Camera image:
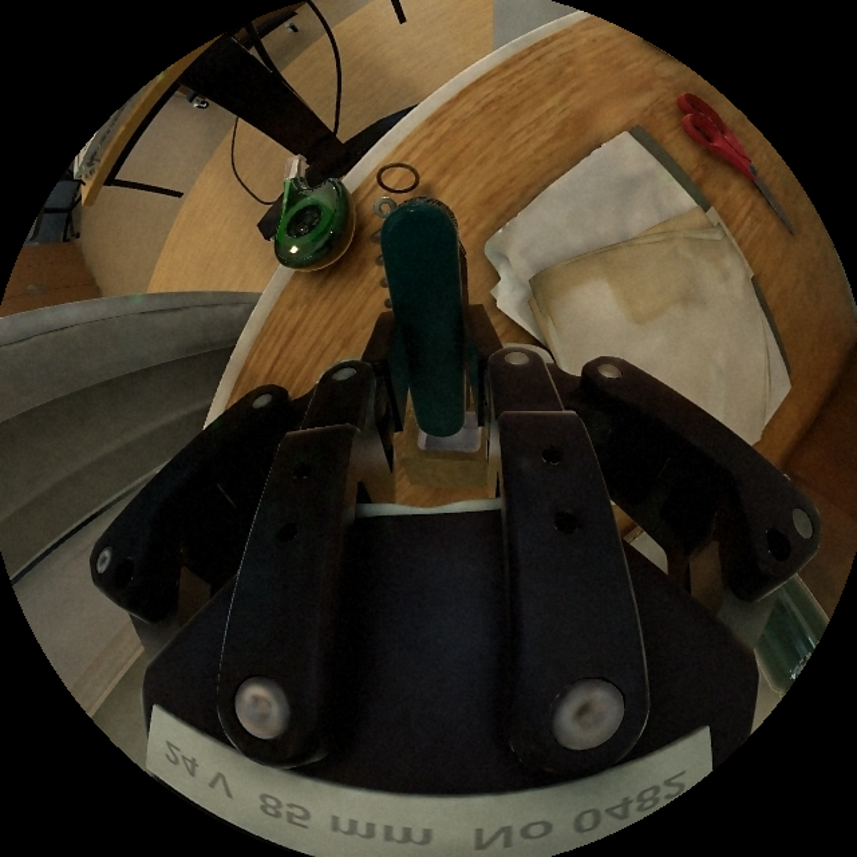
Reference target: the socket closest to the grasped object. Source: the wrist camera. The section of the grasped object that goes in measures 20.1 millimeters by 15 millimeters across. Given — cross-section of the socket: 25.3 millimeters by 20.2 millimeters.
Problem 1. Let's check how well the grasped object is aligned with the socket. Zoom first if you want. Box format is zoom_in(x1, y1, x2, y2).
zoom_in(310, 270, 560, 520)
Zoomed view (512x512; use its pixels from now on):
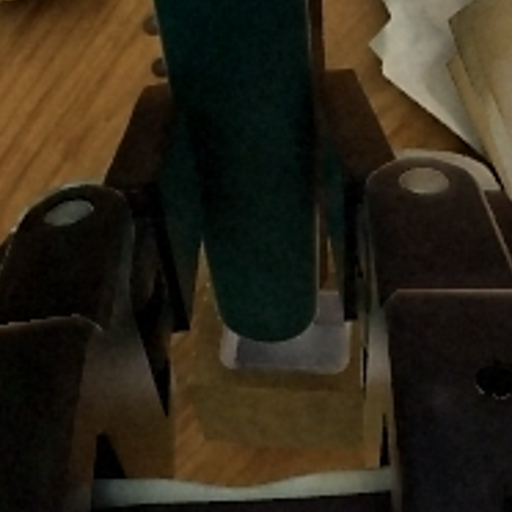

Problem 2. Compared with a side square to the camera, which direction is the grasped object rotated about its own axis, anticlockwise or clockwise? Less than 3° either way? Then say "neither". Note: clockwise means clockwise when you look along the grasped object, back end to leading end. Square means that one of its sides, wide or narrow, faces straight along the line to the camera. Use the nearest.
Clockwise

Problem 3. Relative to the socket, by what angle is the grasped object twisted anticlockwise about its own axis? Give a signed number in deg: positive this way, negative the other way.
2

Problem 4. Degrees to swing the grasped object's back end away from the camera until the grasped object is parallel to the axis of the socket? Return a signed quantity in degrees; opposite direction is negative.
-2

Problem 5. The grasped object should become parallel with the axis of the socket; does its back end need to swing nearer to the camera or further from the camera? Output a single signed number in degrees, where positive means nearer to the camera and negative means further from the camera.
2

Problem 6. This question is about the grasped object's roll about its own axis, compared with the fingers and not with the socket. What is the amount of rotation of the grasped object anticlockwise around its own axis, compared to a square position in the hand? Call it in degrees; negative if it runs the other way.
-6

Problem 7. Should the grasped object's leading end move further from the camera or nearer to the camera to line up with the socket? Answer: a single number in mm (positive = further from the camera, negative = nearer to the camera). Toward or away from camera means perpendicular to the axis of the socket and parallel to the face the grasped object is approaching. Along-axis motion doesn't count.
0.4
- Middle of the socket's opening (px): (286, 328)
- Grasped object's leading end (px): (272, 319)
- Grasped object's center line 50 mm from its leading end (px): (245, 116)
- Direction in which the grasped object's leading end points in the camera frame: [0.11, 0.62, 0.77]
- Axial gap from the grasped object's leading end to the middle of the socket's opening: 4.1 mm
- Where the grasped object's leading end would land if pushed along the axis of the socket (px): (273, 331)
